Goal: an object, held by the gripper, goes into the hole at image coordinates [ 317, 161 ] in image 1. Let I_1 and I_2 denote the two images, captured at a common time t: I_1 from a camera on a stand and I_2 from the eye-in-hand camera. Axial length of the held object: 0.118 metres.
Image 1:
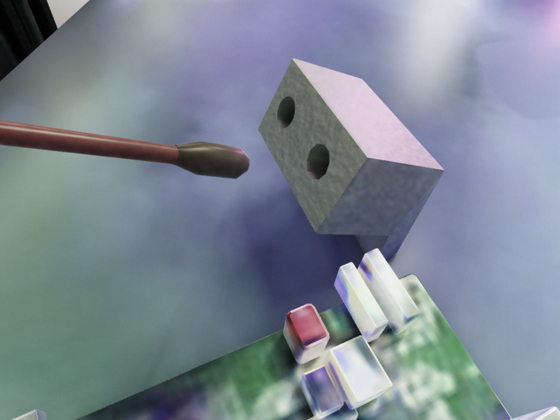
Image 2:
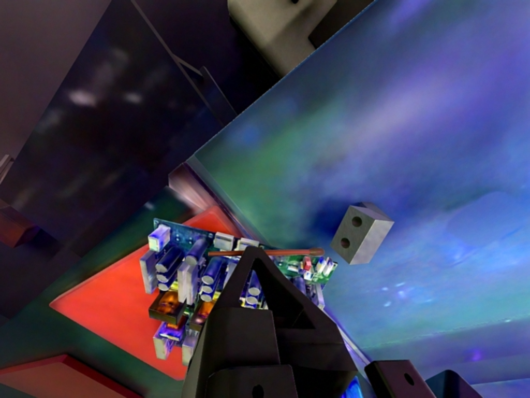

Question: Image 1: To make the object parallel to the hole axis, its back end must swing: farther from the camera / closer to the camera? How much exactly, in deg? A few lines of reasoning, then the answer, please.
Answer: If it were straight, the object would be seen about 61° from end-on
It's seen about 62° from end-on
Its back end leans 62 - 61 = 1° farther from the camera, so its leading end points closer to the camera
Answer: Closer, 1°
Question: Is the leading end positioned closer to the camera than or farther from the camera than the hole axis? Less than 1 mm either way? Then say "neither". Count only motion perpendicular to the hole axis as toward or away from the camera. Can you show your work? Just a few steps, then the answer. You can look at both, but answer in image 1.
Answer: Image 1: leading end at (245, 164), hole at (317, 161)
Image 2: leading end at (322, 251), hole at (345, 243)
Let g be the gap along the axis, d the offset away from image 1's camera, and s the offset downward in image 1
s ≈ 3.7 mm
In image 1 it looks 19.6 mm out along the axis: 0.79 g + 0.62 d - 0.01 s = 19.6
In image 2 it looks 9.3 mm across the axis (down is positive): -1.0 d - 0.03 s = 9.3
Solving: g = 32.2 mm, d = -9.4 mm
Answer: Closer
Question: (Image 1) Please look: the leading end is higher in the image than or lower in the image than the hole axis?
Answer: Lower
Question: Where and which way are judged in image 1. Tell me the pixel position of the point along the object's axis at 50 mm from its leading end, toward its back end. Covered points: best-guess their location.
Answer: (38, 137)
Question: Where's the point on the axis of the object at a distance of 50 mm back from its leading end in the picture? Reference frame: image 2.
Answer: (284, 252)
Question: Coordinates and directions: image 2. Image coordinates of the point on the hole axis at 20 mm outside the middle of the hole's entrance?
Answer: (333, 242)
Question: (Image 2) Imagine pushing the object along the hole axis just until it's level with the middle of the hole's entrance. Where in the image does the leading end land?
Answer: (343, 251)
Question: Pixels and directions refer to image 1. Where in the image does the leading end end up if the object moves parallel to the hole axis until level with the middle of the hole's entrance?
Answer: (334, 175)
